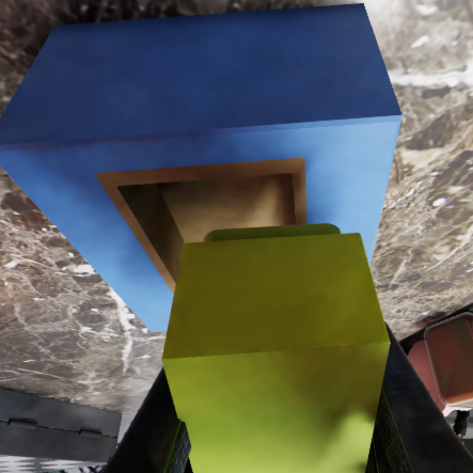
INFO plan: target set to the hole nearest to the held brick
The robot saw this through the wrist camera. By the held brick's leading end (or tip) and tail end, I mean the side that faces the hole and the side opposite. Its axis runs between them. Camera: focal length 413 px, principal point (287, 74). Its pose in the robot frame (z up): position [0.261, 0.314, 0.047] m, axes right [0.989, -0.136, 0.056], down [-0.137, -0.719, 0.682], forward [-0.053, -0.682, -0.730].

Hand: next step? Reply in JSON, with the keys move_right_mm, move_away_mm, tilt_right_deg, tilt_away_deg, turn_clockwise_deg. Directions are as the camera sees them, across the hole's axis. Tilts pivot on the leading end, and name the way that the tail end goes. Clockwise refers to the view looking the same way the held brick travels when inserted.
{"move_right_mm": -11.4, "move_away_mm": 6.3, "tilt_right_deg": 0, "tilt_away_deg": 15, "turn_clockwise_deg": -3}
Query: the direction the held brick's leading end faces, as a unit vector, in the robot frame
[-0.05, -0.25, -0.97]
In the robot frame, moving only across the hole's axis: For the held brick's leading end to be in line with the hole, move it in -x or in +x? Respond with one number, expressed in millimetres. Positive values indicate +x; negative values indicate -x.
-12.5
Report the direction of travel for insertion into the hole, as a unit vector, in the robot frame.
[0.00, 0.00, -1.00]
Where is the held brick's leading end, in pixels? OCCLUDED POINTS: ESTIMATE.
(275, 317)
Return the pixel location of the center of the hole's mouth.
(228, 251)
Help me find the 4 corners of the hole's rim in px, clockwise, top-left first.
(116, 186), (292, 172), (301, 293), (187, 302)
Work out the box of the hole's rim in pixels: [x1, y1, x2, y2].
[116, 172, 301, 302]
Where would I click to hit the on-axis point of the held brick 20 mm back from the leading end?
(280, 427)
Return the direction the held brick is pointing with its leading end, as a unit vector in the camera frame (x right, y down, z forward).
[-0.06, -0.48, 0.88]
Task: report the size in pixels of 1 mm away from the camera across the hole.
1.7
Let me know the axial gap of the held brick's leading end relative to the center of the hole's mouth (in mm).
17.8 mm
